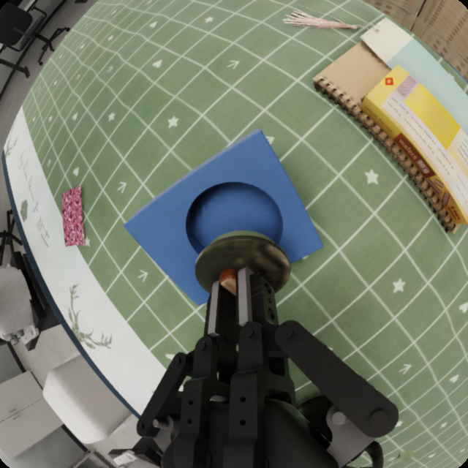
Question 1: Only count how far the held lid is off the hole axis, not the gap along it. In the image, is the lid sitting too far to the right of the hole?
Yes
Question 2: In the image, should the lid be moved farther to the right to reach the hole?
No
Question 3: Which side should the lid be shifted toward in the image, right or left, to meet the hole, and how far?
Left, 5.6 mm
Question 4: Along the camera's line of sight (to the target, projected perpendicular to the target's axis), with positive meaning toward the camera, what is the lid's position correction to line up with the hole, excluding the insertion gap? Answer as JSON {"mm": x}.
{"mm": 18.2}
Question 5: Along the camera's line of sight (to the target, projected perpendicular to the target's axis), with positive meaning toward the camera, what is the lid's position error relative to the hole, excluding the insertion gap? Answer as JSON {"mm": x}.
{"mm": -18.2}
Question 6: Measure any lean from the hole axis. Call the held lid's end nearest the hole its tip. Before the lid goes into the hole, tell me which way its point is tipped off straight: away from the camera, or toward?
Toward
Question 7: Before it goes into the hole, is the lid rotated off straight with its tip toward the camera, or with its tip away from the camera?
It's rotated with its tip toward the camera.
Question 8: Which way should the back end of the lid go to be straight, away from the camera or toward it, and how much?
Toward the camera, 10 degrees.
